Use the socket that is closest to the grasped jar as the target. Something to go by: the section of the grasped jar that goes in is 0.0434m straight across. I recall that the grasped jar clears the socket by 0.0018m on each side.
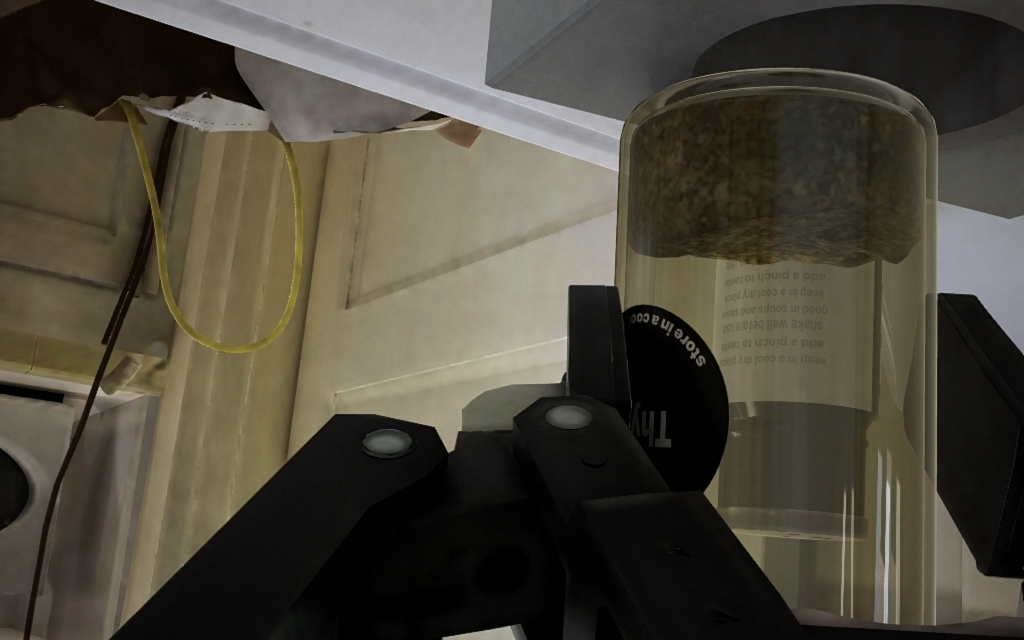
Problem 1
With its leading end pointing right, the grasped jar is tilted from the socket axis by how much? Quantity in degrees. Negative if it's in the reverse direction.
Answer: -0.8
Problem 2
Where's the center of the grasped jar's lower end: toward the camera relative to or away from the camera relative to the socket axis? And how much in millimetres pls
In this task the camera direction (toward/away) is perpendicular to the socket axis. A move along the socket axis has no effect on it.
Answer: 2 mm away
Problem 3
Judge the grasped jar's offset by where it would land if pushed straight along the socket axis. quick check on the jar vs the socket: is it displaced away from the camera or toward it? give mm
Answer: away from the camera, 2 mm
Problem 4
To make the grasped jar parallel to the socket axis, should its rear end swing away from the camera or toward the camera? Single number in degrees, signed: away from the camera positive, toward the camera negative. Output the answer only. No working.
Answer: -4.3
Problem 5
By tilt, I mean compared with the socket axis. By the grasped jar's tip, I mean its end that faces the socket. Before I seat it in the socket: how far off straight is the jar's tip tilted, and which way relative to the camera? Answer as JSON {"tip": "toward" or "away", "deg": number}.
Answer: {"tip": "toward", "deg": 4.3}
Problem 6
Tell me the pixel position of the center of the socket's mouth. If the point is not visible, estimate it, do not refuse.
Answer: (863, 82)
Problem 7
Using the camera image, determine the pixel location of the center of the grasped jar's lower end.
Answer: (775, 109)
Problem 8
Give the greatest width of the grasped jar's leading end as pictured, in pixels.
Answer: 292
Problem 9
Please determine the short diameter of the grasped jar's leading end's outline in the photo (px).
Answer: 87
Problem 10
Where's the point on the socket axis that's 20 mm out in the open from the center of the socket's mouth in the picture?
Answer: (859, 223)
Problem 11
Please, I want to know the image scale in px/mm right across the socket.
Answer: 7.6
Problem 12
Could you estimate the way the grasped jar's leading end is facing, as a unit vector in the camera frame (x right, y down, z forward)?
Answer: [0.05, -0.99, 0.13]
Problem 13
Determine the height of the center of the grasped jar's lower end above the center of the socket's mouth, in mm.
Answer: 3
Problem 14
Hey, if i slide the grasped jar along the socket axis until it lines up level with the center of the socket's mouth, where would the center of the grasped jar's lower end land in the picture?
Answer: (776, 90)
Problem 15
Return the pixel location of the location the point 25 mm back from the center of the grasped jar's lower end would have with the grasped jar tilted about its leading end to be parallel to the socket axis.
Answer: (768, 281)
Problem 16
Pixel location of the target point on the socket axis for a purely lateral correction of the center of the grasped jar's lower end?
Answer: (862, 102)
